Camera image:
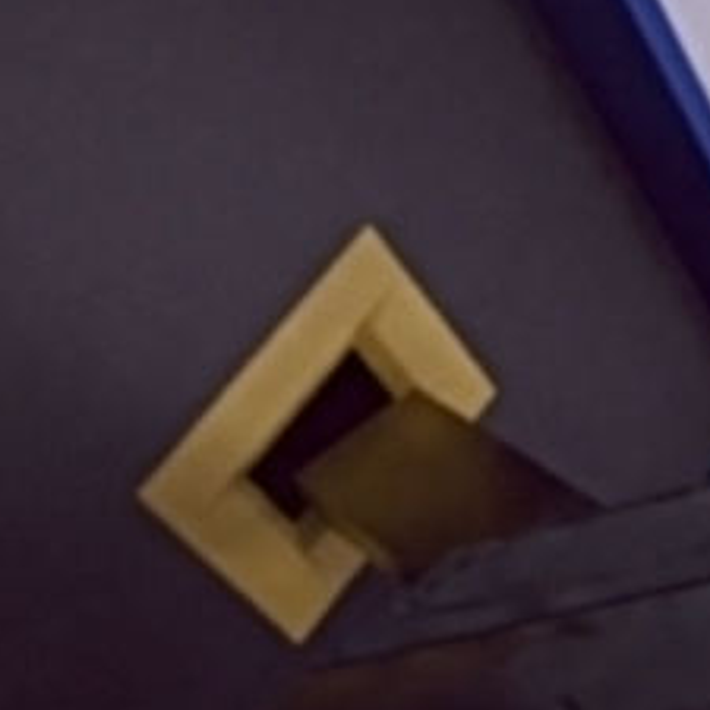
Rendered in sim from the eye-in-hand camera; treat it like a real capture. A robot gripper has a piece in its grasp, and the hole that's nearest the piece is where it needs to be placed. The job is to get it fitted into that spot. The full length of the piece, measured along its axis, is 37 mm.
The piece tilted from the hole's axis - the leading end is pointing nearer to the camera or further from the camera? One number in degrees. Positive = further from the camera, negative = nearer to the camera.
4

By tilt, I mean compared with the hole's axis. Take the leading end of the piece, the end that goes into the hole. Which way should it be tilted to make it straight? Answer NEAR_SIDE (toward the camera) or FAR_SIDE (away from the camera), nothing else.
NEAR_SIDE

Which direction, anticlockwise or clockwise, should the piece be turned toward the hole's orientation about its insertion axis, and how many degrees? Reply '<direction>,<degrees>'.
anticlockwise,9

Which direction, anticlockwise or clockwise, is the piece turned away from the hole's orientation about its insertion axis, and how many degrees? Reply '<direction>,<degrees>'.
clockwise,9

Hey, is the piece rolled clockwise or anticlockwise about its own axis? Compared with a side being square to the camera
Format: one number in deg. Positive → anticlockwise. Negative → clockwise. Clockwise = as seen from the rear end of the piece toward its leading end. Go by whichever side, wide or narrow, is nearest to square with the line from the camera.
-21

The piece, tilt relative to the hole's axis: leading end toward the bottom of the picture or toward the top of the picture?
up

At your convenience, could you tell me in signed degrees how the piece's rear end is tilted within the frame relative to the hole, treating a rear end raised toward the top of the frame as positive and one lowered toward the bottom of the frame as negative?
-11°

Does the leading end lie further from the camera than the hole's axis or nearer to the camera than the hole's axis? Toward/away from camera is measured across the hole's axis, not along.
further

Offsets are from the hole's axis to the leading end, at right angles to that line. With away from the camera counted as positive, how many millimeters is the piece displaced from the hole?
2.1 mm

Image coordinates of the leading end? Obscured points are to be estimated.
(367,453)

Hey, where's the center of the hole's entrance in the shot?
(334,438)

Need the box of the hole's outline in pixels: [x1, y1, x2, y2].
[238, 329, 422, 547]

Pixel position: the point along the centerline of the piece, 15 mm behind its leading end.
(473,526)

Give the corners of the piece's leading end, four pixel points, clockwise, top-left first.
(291,476), (415,385), (440,430), (320,521)

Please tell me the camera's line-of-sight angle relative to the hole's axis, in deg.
36°

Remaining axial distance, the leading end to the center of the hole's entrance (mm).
1.4 mm

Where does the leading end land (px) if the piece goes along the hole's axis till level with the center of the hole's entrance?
(356,450)
